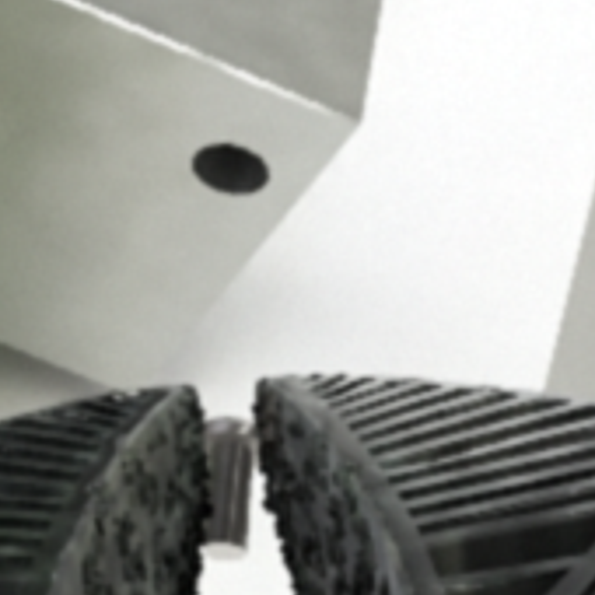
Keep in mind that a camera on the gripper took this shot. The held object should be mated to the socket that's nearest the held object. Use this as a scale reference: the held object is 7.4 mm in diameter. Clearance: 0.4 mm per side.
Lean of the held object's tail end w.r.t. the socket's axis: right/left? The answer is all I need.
Right
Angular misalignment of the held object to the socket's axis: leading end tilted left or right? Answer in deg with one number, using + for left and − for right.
7
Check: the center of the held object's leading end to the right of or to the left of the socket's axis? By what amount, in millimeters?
Right, 5.5 mm
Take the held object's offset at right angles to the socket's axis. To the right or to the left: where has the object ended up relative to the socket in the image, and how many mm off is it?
To the right, 5.5 mm
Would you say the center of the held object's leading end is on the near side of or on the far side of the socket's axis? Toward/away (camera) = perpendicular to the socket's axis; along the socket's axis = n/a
Near side
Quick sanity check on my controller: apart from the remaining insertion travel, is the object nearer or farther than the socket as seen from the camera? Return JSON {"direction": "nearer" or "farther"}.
{"direction": "nearer"}
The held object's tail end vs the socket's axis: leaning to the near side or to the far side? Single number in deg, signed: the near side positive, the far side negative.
-4
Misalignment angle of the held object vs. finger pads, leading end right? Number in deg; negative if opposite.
8
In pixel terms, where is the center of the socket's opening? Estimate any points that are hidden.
(230, 169)
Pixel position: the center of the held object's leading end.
(232, 429)
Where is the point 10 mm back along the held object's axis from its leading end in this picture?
(225, 540)
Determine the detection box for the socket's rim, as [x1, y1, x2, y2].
[192, 143, 269, 194]
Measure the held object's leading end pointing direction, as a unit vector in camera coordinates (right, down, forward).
[0.11, -0.78, 0.62]
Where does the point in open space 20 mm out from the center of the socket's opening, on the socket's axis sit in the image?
(193, 327)
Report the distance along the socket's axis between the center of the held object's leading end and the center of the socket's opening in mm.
35.1 mm
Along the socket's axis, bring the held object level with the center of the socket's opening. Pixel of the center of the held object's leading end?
(295, 127)
